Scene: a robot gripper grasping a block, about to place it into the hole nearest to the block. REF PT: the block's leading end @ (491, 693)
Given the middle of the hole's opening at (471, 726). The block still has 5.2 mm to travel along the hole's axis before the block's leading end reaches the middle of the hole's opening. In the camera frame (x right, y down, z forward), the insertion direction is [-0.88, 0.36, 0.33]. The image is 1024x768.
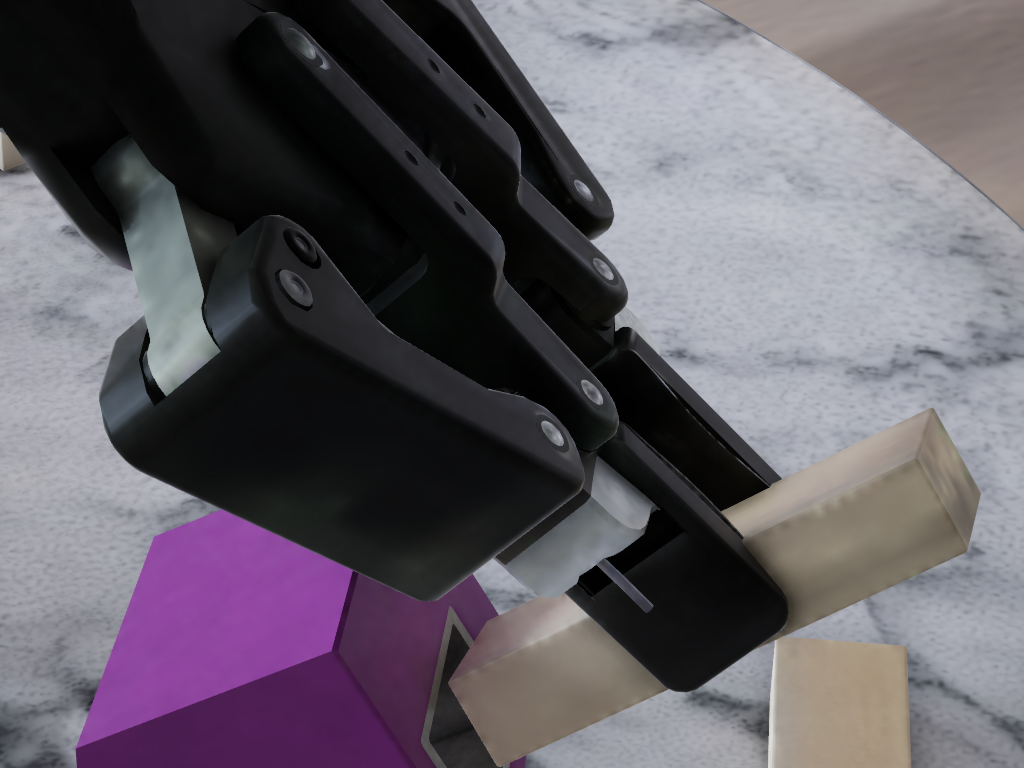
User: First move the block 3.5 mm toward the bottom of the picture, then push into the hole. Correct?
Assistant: No. Tilt the block's tail end 4.6 deg toward the bottom of the picture, pivoting on its leading end. Roll it 15.9 deg counterclockwise, as seen from its tail end. Then make that move, and guide it straight in.
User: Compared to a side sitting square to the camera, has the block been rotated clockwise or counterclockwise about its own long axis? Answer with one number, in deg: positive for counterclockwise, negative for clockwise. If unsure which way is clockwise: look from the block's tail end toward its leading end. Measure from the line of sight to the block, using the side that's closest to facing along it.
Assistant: +14.3
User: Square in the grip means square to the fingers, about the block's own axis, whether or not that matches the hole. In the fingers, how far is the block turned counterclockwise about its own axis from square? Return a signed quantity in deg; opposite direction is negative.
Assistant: -14.8
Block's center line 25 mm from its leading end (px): (638, 624)
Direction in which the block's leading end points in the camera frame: [-0.84, 0.43, 0.33]
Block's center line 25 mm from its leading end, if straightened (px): (644, 637)
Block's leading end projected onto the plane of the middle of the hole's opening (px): (460, 704)
